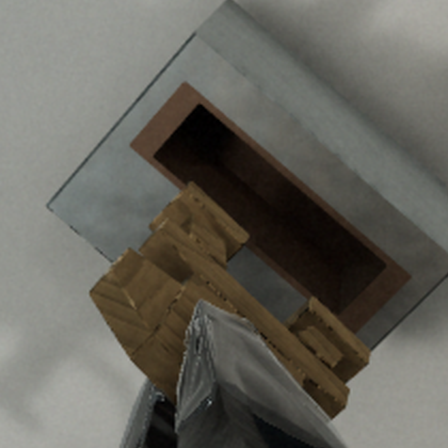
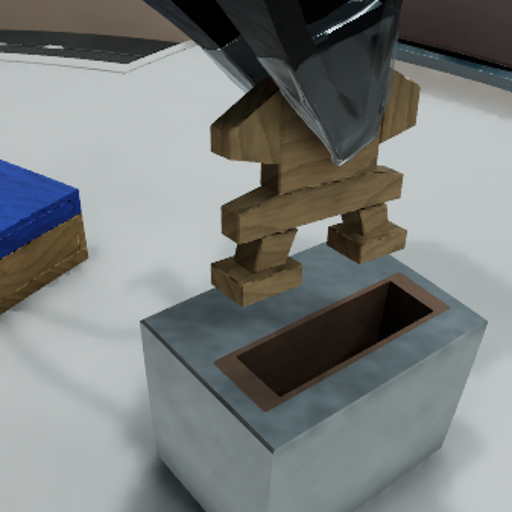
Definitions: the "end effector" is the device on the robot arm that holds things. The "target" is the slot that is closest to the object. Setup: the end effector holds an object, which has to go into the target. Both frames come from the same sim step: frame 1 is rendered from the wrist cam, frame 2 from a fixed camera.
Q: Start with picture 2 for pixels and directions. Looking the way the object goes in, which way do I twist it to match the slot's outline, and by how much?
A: Counterclockwise, 1.9°

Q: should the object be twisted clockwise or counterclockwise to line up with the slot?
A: counterclockwise

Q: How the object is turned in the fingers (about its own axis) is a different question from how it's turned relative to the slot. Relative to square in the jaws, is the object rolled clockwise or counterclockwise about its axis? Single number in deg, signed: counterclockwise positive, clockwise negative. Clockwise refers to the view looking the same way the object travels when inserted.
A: -1.3

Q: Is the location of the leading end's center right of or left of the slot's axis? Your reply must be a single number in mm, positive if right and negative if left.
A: -8

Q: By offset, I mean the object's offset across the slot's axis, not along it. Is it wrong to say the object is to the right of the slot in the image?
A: Yes

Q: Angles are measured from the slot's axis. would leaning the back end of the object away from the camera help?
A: no

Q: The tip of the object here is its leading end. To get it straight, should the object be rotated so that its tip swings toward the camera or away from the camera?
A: Away from the camera
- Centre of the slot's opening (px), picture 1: (269, 210)
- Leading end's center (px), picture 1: (262, 283)
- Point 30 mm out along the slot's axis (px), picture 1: (252, 268)
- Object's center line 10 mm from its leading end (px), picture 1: (251, 307)
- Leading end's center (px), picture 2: (314, 264)
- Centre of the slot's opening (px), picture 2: (342, 331)
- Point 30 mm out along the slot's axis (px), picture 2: (359, 220)
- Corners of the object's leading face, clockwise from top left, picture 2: (210, 284), (371, 231), (405, 249), (241, 308)
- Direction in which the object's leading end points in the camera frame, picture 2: [-0.01, 0.74, 0.67]
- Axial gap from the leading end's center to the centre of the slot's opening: 18 mm
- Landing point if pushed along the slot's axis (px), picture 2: (307, 327)
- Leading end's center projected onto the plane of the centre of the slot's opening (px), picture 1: (271, 248)
